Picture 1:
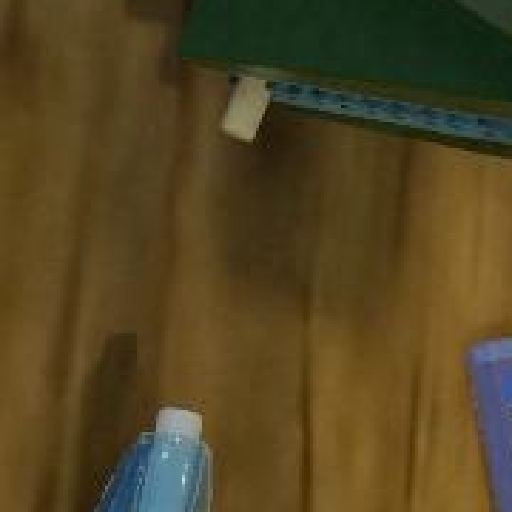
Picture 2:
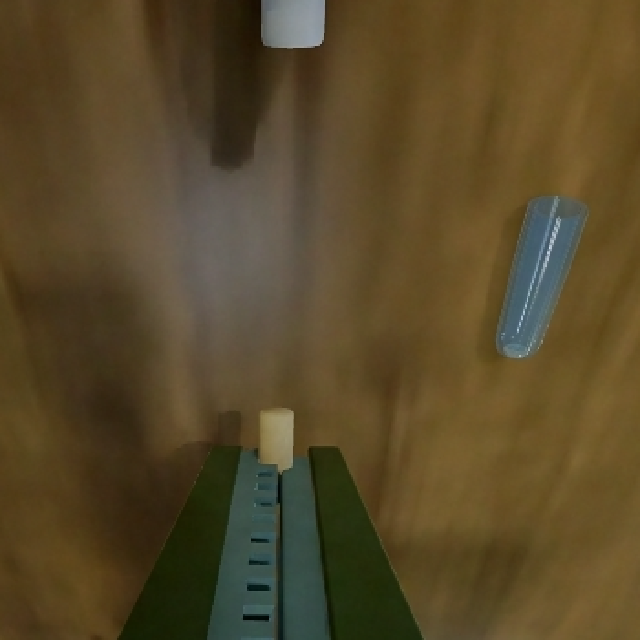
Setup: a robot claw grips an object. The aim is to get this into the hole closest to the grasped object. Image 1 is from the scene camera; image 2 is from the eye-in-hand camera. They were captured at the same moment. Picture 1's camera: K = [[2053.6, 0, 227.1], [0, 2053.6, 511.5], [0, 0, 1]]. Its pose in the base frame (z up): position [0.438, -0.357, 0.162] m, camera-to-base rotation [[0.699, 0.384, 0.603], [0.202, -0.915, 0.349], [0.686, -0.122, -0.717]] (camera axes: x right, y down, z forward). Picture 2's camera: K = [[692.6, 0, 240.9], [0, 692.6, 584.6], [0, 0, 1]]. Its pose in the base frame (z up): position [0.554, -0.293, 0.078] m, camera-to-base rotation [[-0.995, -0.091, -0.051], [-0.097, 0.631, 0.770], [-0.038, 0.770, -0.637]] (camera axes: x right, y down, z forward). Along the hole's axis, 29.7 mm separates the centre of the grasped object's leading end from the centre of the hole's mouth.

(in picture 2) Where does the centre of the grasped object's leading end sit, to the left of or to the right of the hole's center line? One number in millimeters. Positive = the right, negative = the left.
-0.8
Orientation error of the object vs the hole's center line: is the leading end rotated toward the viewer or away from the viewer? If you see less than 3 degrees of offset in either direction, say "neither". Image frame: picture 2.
away
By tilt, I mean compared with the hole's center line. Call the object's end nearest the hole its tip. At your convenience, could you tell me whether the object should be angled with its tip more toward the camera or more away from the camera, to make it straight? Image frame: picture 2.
Toward
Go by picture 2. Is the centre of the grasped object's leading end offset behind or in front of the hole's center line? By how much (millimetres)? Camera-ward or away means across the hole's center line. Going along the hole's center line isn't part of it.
behind, 0.8 mm
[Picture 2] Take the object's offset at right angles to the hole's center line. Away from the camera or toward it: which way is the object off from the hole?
away
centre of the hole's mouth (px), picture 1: [181, 415]
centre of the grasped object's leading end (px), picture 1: [235, 135]
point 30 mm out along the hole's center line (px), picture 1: [235, 127]
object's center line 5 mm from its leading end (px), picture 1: [254, 88]
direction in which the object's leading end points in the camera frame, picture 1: [-0.38, 0.93, 0.03]
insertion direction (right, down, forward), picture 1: [-0.18, 0.96, -0.20]
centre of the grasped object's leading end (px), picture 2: [276, 410]
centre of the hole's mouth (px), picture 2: [292, 43]
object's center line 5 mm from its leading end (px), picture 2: [275, 458]
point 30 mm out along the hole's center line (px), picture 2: [284, 417]
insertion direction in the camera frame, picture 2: [-0.02, -0.71, -0.71]
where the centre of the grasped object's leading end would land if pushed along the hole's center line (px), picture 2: [281, 41]
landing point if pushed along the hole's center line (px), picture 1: [181, 418]
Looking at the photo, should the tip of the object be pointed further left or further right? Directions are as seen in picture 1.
It should be pointed further right.
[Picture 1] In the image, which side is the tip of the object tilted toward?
Left
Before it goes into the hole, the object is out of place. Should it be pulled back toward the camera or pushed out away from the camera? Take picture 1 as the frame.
Pulled back
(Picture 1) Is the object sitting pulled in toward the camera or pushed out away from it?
Pushed out away from the camera, 1.2 mm.
